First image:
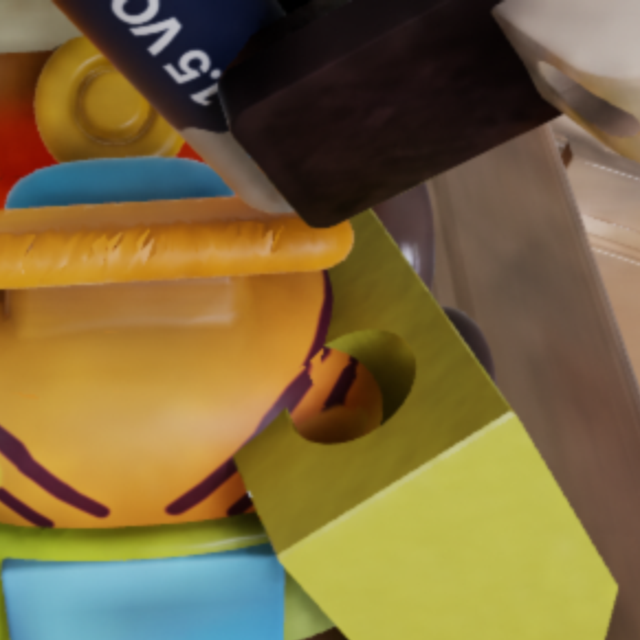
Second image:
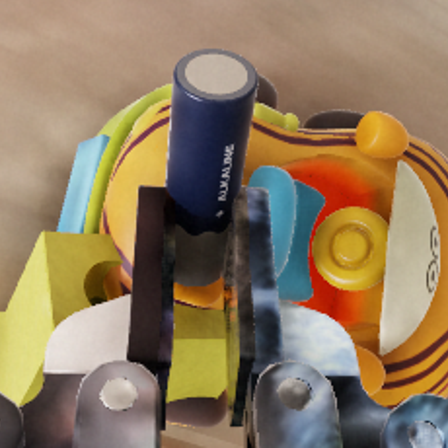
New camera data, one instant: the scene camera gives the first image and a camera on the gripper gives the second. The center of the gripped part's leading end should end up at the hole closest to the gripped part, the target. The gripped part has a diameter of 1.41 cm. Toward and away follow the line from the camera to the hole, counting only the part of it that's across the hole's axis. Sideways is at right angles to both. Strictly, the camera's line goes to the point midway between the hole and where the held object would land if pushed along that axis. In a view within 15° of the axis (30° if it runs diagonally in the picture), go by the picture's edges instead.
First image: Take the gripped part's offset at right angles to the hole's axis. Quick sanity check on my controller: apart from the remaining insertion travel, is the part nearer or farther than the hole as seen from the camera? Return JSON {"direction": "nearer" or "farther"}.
{"direction": "farther"}
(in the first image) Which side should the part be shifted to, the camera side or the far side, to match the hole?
The camera side, 7 mm.
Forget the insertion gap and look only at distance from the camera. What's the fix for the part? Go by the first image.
Move it toward the camera.
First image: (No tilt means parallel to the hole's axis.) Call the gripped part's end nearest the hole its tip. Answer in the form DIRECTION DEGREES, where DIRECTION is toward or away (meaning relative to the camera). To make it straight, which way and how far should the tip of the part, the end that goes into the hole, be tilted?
toward 17.0
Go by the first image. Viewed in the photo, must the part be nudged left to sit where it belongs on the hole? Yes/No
Yes
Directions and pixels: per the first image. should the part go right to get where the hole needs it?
no
